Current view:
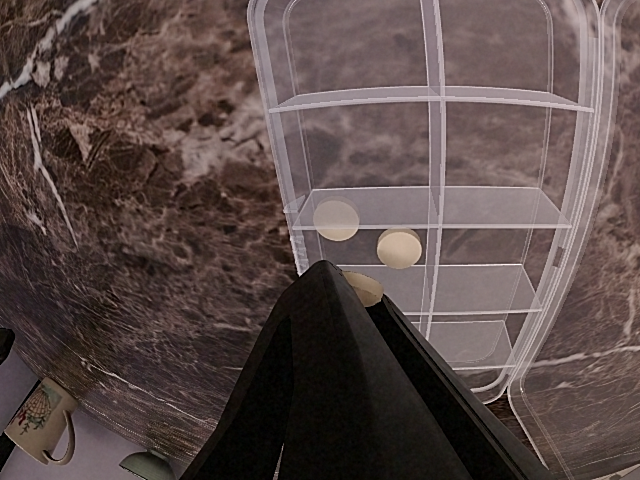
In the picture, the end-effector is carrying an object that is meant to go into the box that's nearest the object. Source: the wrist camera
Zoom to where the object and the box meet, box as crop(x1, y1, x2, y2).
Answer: crop(170, 80, 470, 380)
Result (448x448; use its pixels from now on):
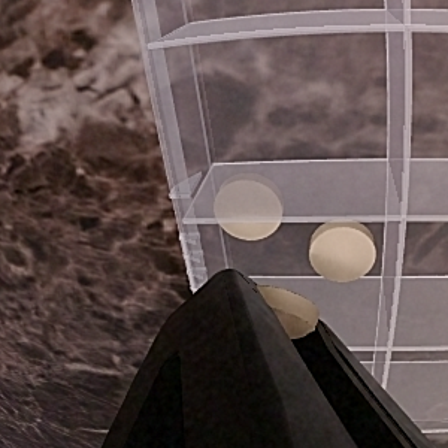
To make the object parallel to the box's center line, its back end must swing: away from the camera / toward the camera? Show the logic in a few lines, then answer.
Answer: If it were straight, the object would be seen about 41° from end-on
It's seen about 68° from end-on
Its back end leans 68 - 41 = 27° away from the camera, so its leading end points toward the camera
Answer: toward
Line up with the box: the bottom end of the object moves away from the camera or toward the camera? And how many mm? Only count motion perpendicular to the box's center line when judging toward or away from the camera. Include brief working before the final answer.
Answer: Leading end at (279, 295), box at (294, 291)
Gap along the axis ≈ 4.4 mm
Pushed straight in, it lands at (282, 276)
Its miss has a component of 13.9 px toward the camera
Scale that way ≈ 5.2 px/mm
Offset = 13.9 / 5.2 = 2.7 mm
Answer: away, 2.7 mm
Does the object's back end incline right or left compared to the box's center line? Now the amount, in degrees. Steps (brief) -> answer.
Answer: Leading end at (279, 295)
10 mm back along its center line: (261, 362)
If it were straight, that would be at (271, 347)
The difference has a component of 8.1 px left
At about 7.79 px/mm, that's 8.1 / 7.79 = 1.0 mm
Its back end leans asin(1.0 / 10) = 6° that way, so its leading end points right
Answer: left, 6 degrees
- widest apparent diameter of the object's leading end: 85 px
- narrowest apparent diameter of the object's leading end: 32 px
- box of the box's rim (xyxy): [183, 222, 400, 348]
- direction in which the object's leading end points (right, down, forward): [0.28, -0.85, 0.45]
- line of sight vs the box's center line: 40 degrees
